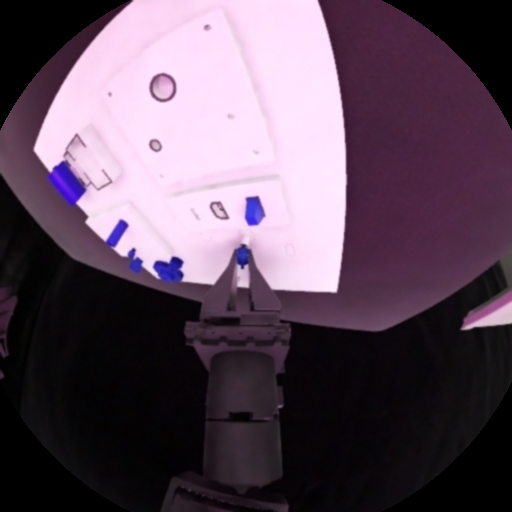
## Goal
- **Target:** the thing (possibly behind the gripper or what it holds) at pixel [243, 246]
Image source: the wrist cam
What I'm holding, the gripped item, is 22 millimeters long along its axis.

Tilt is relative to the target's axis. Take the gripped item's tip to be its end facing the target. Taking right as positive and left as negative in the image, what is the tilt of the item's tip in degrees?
-12°
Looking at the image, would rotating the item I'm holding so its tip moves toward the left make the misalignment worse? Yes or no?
Yes
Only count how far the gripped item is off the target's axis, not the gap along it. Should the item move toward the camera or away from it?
toward
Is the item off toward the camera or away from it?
away
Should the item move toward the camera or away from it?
toward
